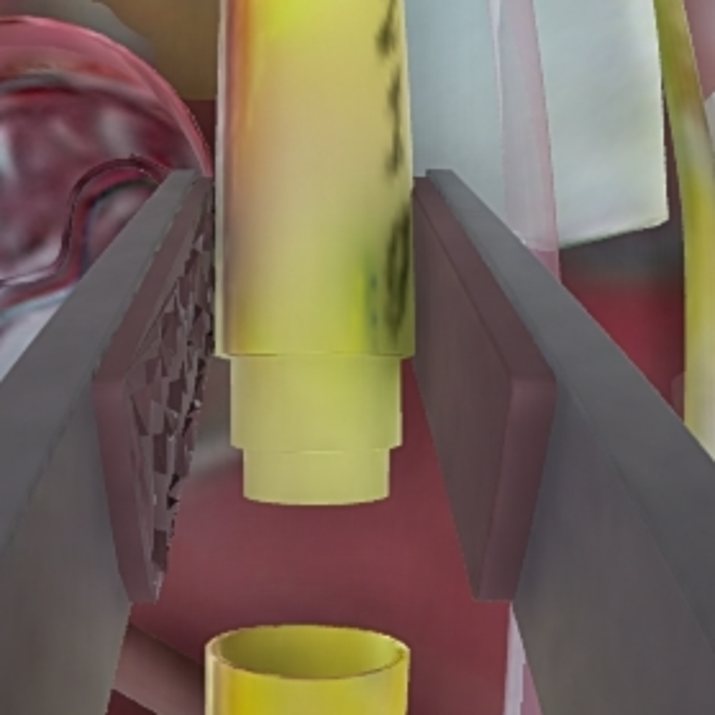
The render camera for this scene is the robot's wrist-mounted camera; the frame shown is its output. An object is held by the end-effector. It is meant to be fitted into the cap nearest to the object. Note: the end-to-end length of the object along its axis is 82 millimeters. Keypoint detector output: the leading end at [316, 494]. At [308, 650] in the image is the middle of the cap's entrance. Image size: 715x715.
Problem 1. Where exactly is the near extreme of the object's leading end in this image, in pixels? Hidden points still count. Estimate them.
[316, 504]
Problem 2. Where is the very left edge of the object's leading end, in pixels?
[244, 494]
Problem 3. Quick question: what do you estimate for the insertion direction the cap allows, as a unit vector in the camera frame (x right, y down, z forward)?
[-0.02, 0.99, -0.10]
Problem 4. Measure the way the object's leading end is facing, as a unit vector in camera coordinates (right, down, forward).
[0.00, 1.00, -0.06]
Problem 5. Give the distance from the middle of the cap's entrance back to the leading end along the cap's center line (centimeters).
1.88 cm
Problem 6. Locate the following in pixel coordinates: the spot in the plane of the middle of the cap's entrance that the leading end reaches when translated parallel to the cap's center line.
[312, 645]
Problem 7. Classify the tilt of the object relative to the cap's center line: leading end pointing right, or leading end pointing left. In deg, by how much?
Right, 1°
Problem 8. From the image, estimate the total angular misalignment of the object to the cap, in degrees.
3°
